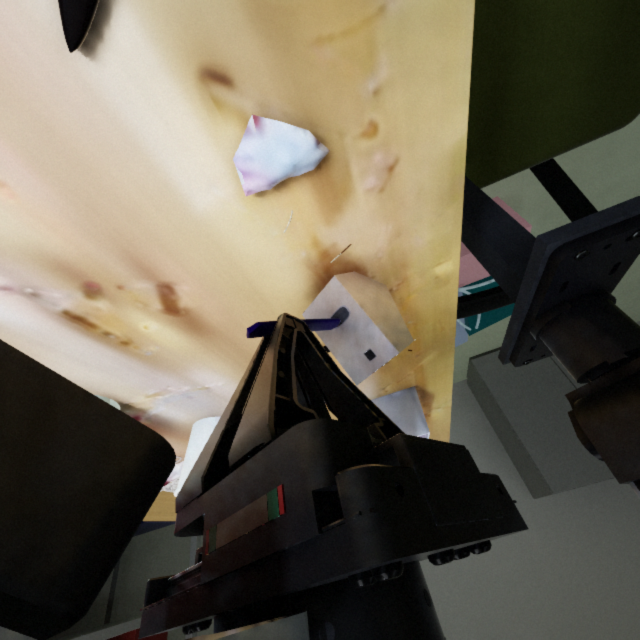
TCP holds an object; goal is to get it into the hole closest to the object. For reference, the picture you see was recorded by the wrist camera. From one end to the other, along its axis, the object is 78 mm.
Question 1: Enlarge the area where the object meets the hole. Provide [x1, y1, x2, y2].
[280, 270, 380, 370]
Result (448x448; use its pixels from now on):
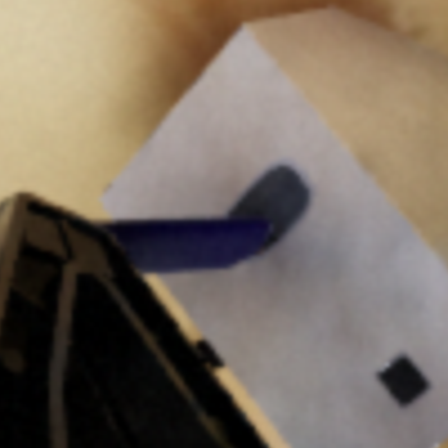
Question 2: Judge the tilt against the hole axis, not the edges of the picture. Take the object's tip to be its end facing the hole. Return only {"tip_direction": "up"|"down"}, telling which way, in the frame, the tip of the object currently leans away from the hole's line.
{"tip_direction": "down"}
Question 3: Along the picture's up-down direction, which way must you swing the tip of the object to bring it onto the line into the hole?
Upward
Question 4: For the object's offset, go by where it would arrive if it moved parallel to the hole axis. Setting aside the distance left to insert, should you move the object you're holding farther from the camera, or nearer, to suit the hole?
Nearer
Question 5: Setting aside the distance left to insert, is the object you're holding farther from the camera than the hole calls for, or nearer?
Farther
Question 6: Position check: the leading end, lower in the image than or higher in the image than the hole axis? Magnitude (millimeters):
lower, 3.6 mm
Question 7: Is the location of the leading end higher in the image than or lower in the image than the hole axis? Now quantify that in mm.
lower, 3.6 mm
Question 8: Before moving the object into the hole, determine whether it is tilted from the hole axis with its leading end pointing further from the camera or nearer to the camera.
further
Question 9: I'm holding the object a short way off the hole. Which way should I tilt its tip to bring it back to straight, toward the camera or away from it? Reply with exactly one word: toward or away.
toward
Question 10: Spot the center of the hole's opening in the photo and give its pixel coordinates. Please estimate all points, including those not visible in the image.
(266, 211)
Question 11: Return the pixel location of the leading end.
(256, 241)
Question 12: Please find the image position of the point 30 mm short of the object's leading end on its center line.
(140, 249)
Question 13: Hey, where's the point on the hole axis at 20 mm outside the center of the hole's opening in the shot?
(189, 242)
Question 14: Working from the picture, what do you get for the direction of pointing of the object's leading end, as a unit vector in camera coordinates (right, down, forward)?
[0.56, -0.02, 0.83]
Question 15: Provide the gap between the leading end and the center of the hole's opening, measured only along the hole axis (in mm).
0.2 mm
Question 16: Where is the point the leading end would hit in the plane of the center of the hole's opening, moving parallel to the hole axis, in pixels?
(257, 241)
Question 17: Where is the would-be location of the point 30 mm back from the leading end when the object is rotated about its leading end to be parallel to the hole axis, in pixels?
(135, 293)
